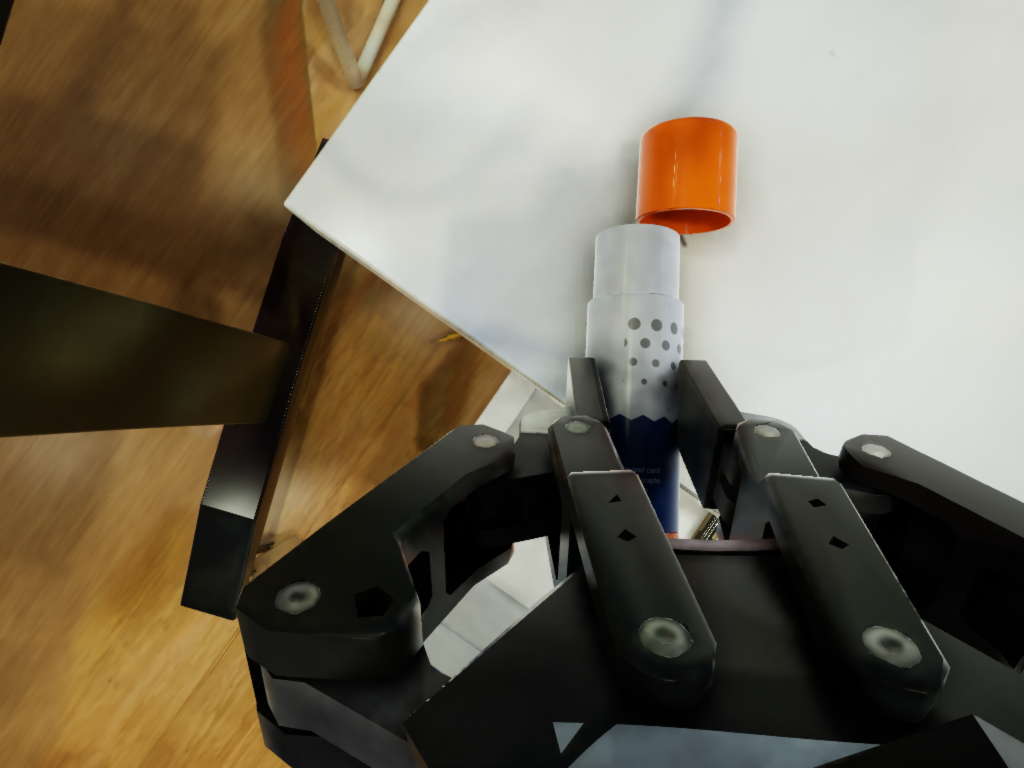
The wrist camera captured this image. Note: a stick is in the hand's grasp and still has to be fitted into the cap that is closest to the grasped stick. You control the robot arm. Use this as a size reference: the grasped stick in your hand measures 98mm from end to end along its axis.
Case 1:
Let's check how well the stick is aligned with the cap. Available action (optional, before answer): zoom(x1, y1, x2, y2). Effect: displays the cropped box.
zoom(430, 170, 830, 570)
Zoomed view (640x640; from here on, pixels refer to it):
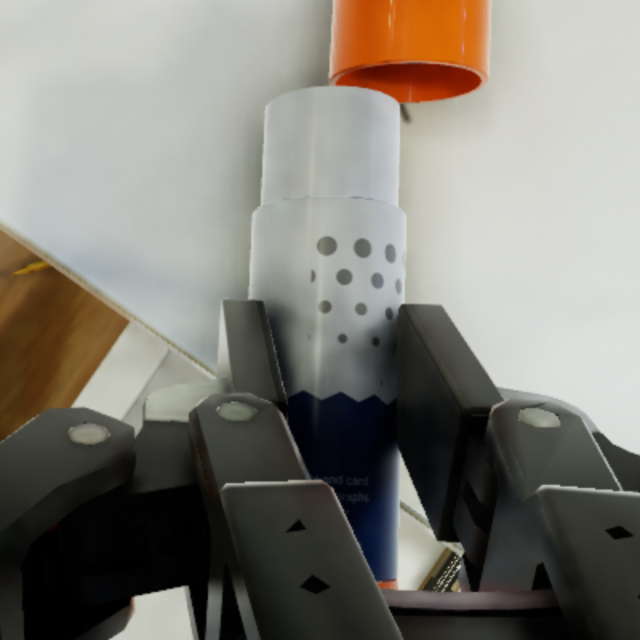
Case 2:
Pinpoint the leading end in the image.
(331, 110)
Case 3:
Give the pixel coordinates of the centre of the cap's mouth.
(407, 83)
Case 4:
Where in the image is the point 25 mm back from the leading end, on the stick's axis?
(327, 248)
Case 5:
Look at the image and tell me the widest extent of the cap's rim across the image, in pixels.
146 px
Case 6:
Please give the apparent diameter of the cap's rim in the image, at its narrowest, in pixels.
39 px
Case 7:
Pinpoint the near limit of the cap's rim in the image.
(410, 62)
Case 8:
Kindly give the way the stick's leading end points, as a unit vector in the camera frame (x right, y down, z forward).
[0.06, -0.99, 0.13]
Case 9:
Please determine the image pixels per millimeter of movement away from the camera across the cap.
1.6
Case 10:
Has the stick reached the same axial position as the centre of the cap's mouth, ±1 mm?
no
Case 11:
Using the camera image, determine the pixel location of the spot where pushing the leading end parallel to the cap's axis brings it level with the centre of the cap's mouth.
(333, 84)
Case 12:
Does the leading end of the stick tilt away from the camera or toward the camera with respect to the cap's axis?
away
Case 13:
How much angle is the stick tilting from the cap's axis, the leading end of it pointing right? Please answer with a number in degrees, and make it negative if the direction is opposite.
-1
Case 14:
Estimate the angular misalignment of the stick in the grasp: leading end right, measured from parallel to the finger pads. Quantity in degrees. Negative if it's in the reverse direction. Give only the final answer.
1
